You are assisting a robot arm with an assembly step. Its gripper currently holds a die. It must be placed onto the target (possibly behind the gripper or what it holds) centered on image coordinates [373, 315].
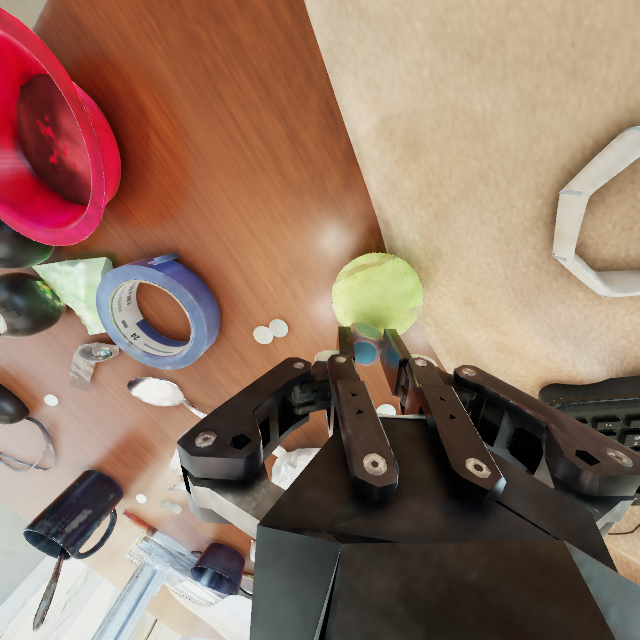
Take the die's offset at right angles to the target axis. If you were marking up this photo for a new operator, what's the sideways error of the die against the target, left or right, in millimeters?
Left, 5.2 mm
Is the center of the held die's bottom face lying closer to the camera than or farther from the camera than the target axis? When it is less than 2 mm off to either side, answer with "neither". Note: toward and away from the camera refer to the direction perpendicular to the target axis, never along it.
Farther
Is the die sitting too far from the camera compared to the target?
Yes
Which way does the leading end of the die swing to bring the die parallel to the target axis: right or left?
Right
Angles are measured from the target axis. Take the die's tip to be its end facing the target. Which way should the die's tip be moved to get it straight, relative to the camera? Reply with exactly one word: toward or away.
toward
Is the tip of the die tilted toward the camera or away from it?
away
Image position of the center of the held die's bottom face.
(361, 335)
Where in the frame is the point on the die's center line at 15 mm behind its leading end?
(364, 347)
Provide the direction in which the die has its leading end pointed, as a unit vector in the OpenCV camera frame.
[0.03, -0.41, 0.91]
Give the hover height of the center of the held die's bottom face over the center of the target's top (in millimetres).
5.6 mm
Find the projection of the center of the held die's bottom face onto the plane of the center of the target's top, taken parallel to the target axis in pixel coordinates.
(362, 331)
